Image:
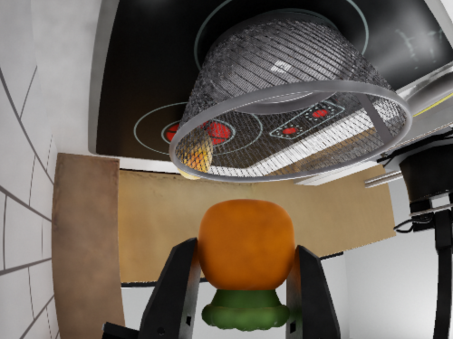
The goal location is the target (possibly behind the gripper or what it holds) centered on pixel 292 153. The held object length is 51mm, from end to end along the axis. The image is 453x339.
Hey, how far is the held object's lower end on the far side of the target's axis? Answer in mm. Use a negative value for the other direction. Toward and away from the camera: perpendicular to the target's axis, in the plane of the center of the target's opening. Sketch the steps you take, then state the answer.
Leading end at (246, 208), target at (292, 153)
Gap along the axis ≈ 27.1 mm
Pushed straight in, it lands at (241, 149)
Its miss has a component of 10.4 px closer to the camera
Scale that way ≈ 0.68 px/mm
Offset = 10.4 / 0.68 = 15.3 mm
Answer: -15.3

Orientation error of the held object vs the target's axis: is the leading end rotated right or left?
Right

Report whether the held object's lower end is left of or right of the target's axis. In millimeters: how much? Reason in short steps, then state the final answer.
Leading end at (246, 208), target at (292, 153)
Gap along the axis ≈ 27.1 mm
Pushed straight in, it lands at (241, 149)
Its miss has a component of 50.5 px left
Scale that way ≈ 2.06 px/mm
Offset = 50.5 / 2.06 = 24.5 mm
Answer: Left, 24.5 mm

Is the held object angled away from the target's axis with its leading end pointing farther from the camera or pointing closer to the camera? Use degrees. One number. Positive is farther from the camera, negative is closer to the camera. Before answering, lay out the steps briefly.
If it were straight, the held object would be seen about 83° from end-on
It's seen about 73° from end-on
Its rear end leans 83 - 73 = 10° closer to the camera, so its leading end points farther from the camera
Answer: +10
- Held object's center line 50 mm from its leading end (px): (245, 325)
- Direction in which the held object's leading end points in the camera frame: [0.01, -0.90, 0.44]
